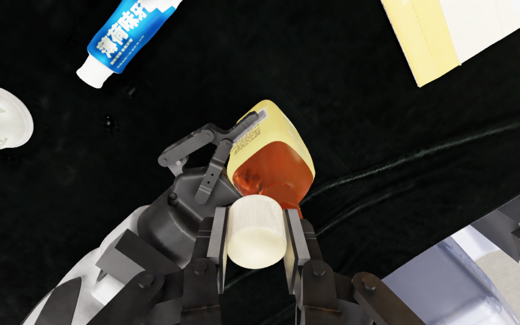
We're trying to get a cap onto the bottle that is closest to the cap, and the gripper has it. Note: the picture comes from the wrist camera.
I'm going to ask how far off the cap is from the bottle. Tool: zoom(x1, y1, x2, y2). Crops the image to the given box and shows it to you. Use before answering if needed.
zoom(170, 135, 360, 325)
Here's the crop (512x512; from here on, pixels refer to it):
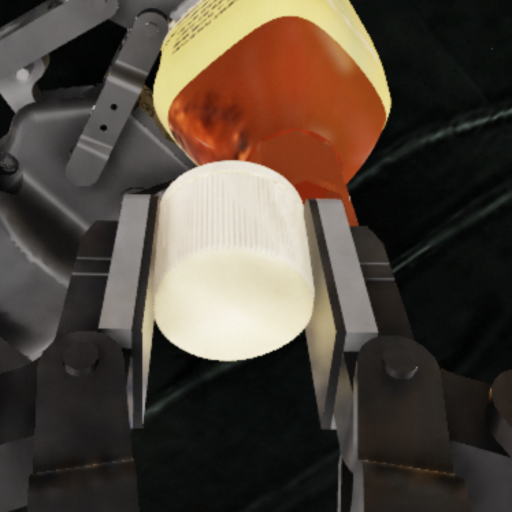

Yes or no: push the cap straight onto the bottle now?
No. Swing the cap's back end 8 degrees toward the viewer, pivoting on its leading end. Move the cap 15 mm to the right and 7 mm away from the viewer. Then slide it straight on.
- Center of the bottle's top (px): (302, 224)
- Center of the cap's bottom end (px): (232, 216)
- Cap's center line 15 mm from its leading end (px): (233, 268)
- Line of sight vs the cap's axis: 41 degrees
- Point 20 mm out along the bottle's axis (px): (315, 282)
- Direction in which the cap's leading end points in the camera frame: [-0.03, -0.51, 0.86]
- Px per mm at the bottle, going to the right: 4.6
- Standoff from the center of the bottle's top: 4 mm
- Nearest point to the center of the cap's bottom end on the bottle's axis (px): (305, 234)
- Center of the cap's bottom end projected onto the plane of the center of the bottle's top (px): (231, 206)
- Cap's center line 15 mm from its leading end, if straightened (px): (234, 259)
